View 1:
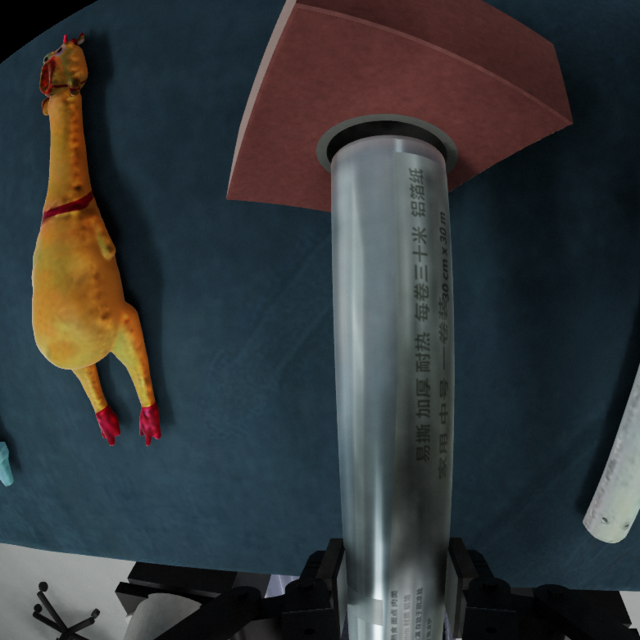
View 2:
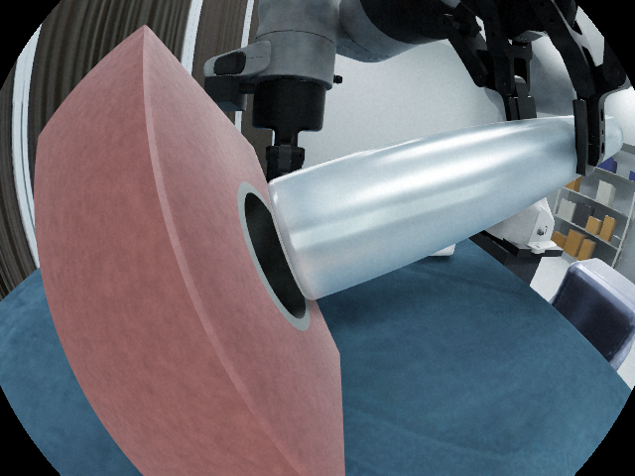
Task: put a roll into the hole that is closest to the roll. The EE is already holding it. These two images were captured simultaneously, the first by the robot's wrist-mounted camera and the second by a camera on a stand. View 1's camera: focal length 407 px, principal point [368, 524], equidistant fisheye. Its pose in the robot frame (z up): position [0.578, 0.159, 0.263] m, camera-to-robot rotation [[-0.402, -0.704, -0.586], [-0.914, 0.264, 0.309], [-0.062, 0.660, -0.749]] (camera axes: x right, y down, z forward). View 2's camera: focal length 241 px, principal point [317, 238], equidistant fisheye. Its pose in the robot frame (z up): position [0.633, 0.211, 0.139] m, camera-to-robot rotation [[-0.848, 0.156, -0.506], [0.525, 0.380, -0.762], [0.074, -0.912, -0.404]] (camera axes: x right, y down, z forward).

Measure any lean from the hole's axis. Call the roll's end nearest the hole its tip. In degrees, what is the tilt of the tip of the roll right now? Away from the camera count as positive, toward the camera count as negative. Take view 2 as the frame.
-5.6°

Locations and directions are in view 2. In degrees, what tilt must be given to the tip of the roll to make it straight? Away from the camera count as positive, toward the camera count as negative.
+5.6°

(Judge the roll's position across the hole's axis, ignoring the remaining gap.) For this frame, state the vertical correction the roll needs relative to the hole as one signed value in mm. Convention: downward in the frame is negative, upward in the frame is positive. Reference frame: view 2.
-3 mm

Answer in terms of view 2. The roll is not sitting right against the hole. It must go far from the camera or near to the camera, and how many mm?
Far from the camera, by 1 mm.

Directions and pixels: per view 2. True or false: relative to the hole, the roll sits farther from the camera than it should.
False

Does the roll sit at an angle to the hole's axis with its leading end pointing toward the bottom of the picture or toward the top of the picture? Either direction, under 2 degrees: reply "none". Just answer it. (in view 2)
Up
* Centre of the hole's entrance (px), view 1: [387, 155]
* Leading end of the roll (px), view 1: [387, 159]
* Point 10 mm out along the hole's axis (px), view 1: [386, 176]
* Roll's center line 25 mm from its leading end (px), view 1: [390, 219]
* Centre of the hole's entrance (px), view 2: [278, 254]
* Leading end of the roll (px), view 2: [285, 242]
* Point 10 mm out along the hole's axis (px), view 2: [307, 242]
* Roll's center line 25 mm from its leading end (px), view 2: [362, 215]
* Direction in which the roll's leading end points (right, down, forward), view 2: [-0.94, 0.33, -0.05]
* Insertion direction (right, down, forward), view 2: [-0.92, 0.39, 0.05]
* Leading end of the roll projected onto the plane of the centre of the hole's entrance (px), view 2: [274, 247]
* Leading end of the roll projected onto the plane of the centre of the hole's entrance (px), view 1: [388, 151]

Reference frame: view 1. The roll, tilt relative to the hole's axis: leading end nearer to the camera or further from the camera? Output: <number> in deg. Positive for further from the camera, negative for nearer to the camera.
-5.7

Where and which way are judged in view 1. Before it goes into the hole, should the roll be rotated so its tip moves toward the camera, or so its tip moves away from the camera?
It should be rotated so its tip moves away from the camera.
